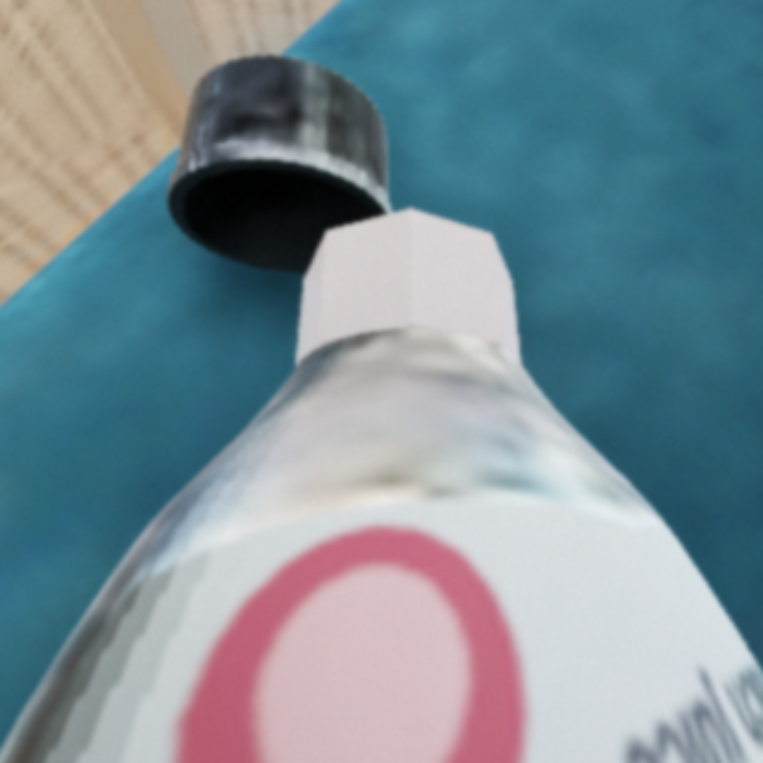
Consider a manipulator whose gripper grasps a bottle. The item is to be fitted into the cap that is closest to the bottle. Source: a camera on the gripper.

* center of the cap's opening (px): (285, 226)
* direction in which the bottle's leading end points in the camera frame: [-0.05, -0.89, 0.46]
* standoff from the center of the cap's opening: 14 mm
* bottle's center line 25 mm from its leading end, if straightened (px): (411, 465)
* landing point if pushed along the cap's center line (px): (408, 190)
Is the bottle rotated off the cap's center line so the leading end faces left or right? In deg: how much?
1 degree right
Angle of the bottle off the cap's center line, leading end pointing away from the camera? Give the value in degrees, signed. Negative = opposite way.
9
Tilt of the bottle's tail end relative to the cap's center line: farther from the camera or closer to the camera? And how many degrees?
9 degrees closer
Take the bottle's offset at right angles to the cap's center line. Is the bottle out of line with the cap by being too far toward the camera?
Yes
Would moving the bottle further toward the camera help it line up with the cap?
No
